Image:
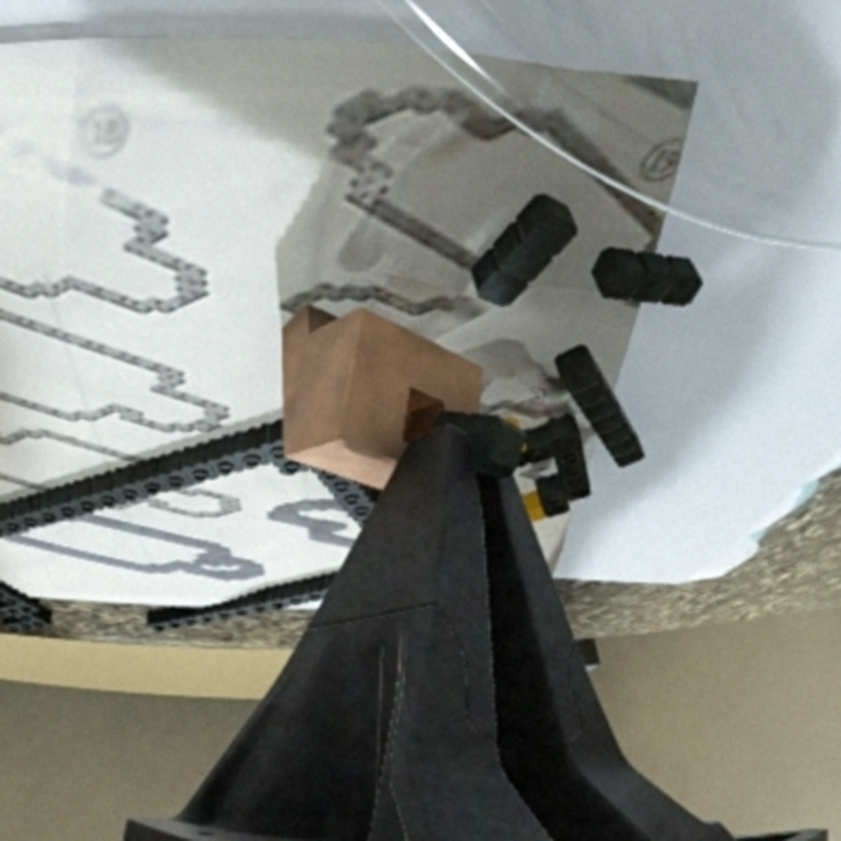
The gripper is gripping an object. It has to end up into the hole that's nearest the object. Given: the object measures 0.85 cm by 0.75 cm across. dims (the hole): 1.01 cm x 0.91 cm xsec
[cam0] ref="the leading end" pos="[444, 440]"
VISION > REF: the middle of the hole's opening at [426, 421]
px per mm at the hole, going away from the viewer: 4.2
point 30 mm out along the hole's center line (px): [559, 382]
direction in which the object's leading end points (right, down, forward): [-0.61, -0.04, 0.79]
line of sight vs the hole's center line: 43°
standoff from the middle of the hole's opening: 2.3 mm
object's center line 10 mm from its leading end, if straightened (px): [485, 429]
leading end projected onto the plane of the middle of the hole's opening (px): [435, 442]
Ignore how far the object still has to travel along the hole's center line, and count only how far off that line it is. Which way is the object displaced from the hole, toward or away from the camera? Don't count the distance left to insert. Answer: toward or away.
away
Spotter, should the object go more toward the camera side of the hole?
Yes
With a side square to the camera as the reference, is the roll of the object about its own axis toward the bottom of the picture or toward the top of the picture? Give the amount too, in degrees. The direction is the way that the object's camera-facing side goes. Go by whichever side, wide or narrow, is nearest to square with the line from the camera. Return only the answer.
up, 15°
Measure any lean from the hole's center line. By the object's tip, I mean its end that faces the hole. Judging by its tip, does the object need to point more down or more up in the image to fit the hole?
down
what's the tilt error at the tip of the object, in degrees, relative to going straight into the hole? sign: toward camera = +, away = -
-5°
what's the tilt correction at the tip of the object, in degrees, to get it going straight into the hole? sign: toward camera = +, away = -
+5°
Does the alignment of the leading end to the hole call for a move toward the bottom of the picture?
no
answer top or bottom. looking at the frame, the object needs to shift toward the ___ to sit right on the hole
top
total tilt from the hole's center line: 15°
